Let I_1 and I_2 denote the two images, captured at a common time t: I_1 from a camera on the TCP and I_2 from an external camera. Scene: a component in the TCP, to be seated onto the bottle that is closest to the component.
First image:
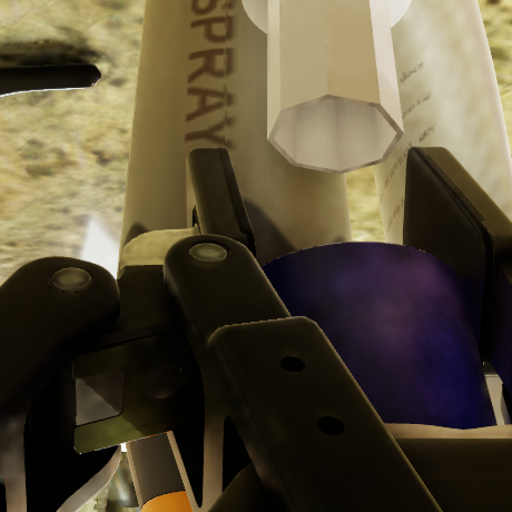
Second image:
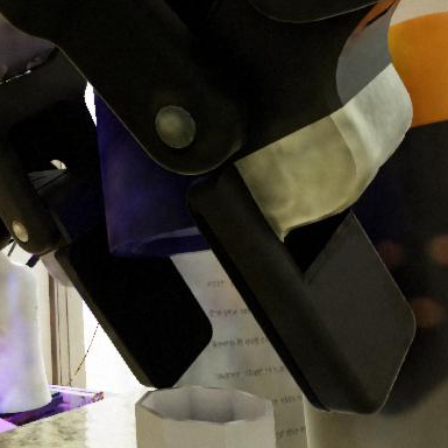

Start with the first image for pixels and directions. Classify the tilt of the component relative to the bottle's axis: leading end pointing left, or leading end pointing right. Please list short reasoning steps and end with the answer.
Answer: Leading end at [345, 297]
10 mm back along its center line: [356, 360]
If it were straight, that would be at [349, 359]
The difference has a component of 7.3 px right
At about 6.83 px/mm, that's 7.3 / 6.83 = 1.1 mm
Its rear end leans asin(1.1 / 10) = 6° that way, so its leading end points left
Answer: Left
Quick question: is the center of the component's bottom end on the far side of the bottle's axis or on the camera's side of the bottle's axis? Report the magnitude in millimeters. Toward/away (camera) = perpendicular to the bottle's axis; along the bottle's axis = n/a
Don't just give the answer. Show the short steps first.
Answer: The first image: leading end at [345, 297], bottle at [334, 136]
The second image: leading end at [203, 241], bottle at [203, 402]
Let g be the gap along the axis, d the offset away from the first image's camera, and s the offset to the right in the first image
s ≈ 0.2 mm
In the first image it looks 25.3 mm out along the axis: 0.81 g + 0.59 d = 25.3
In the second image it looks 2.0 mm across the axis (right is positive): 0.56 d - 0.83 s = 2.0
Solving: g = 28.4 mm, d = 3.9 mm
Answer: Far side, 3.9 mm
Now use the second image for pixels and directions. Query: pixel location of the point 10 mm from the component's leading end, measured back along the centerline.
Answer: [195, 190]
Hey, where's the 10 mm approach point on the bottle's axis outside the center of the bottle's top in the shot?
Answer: [199, 345]
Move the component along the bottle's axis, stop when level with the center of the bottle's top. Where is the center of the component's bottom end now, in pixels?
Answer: [213, 397]
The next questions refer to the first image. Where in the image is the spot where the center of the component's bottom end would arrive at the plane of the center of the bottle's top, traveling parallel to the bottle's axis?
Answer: [335, 148]
